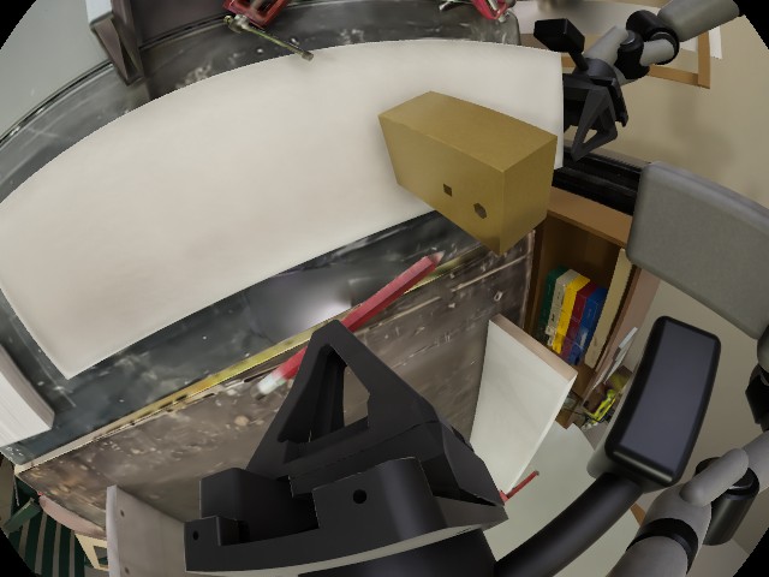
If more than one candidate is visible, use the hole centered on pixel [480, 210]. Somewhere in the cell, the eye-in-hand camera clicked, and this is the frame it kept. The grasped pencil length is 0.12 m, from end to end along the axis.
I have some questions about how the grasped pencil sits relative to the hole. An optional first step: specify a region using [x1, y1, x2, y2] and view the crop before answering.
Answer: [370, 150, 500, 280]
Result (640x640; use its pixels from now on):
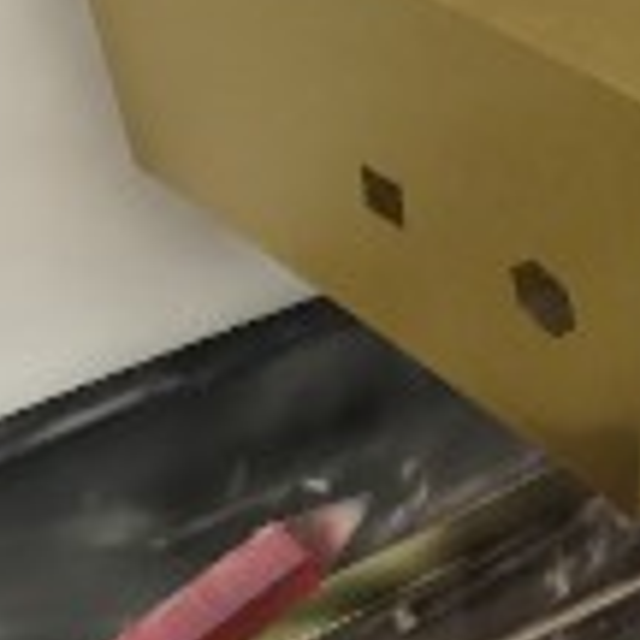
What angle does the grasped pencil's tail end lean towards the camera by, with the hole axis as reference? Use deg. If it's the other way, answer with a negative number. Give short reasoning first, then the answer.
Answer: If it were straight, the grasped pencil would be seen about 68° from end-on
It's seen about 75° from end-on
Its tail end leans 75 - 68 = 7° away from the camera, so its leading end points towards the camera
Answer: -7
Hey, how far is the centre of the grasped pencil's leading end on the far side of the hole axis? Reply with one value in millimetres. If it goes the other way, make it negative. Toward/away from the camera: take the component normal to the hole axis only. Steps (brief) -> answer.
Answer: Leading end at (374, 494), hole at (543, 298)
Gap along the axis ≈ 22.8 mm
Pushed straight in, it lands at (537, 373)
Its miss has a component of 48.0 px away from the camera
Scale that way ≈ 5.01 px/mm
Offset = 48.0 / 5.01 = 9.6 mm
Answer: 9.6
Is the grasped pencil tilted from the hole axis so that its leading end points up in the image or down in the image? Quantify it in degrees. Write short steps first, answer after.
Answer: Leading end at (374, 494)
10 mm back along its center line: (295, 555)
If it were straight, that would be at (296, 552)
The difference has a component of 1.6 px down in the image
At about 10.46 px/mm, that's 1.6 / 10.46 = 0.2 mm
Its tail end leans asin(0.2 / 10) = 1° that way, so its leading end points up in the image
Answer: 1° up
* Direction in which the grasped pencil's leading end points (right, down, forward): [0.80, -0.60, 0.03]
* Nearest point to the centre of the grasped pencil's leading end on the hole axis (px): (371, 422)
